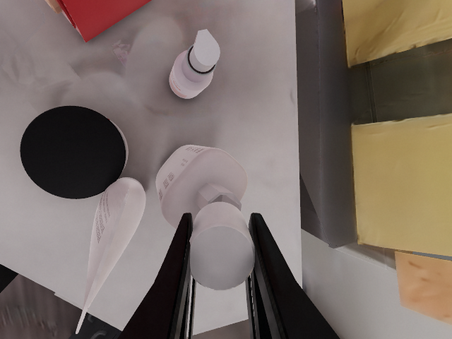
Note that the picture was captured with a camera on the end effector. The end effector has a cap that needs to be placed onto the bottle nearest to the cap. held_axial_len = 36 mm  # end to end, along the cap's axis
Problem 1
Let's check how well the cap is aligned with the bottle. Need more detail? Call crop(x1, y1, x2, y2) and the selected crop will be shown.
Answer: crop(170, 140, 300, 270)
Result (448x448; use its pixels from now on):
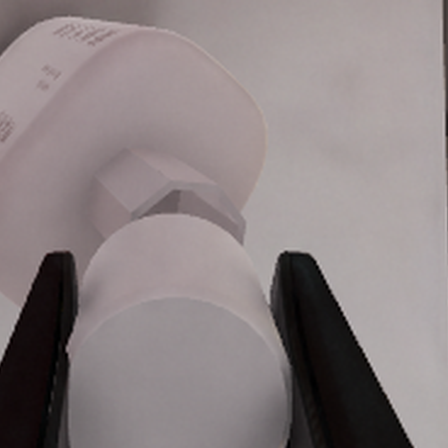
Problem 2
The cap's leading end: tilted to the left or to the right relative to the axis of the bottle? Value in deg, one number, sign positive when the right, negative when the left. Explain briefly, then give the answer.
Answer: Leading end at (171,303)
30 mm back along its center line: (173,384)
If it were straight, that would be at (245,393)
The difference has a component of 69.3 px to the left
At about 8.74 px/mm, that's 69.3 / 8.74 = 7.9 mm
Its back end leans asin(7.9 / 30) = 15° that way, so its leading end points to the right
Answer: 15
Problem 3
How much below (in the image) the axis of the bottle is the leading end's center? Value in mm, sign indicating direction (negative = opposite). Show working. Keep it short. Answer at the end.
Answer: Leading end at (171,303), bottle at (186,242)
Gap along the axis ≈ 13.3 mm
Pushed straight on, it lands at (147,275)
Its miss has a component of 29.2 px toward the bottom of the picture
Scale that way ≈ 6.15 px/mm
Offset = 29.2 / 6.15 = 4.7 mm
Answer: 4.7
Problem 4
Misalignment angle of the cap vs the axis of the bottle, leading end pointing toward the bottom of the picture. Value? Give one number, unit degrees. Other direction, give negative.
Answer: 3
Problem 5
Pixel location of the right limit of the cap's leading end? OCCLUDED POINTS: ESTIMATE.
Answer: (261,300)
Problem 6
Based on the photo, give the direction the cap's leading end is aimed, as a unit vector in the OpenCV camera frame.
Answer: [-0.03, -0.07, 1.00]
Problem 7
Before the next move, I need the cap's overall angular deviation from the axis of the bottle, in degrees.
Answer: 16 deg
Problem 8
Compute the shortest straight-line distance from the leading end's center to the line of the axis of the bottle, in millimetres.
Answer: 7.9 mm
